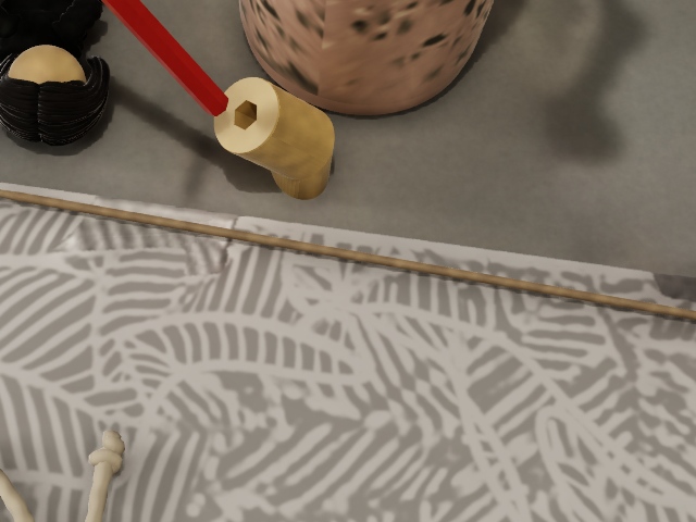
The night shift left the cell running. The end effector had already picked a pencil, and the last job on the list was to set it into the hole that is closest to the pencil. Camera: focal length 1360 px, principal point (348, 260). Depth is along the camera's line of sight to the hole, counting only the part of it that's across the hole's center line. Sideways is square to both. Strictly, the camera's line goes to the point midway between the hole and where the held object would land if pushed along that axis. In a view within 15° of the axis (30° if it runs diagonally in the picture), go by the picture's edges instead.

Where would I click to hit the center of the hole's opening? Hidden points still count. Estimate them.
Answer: (245, 114)

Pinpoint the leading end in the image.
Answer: (219, 107)

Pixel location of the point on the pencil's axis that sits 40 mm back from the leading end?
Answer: (131, 12)

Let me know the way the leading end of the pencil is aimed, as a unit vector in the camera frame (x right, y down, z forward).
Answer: [0.49, 0.53, 0.70]

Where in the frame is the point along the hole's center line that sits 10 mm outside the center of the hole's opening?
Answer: (224, 104)

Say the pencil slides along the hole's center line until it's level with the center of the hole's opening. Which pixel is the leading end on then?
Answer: (240, 117)

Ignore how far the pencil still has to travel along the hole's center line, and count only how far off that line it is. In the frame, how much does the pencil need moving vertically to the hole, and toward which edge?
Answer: 1.4 mm, toward the top edge

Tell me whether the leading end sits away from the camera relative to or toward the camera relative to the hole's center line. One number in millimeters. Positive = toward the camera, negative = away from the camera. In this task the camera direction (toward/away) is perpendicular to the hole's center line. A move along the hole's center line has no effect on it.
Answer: -1.2

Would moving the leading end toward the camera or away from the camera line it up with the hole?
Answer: toward

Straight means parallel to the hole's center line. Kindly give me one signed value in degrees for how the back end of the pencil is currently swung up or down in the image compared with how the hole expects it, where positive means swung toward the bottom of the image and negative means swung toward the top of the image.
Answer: -17°

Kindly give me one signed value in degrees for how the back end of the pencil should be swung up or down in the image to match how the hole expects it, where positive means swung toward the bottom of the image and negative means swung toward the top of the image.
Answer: +17°

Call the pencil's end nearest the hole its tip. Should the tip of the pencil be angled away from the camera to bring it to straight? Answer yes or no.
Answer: yes
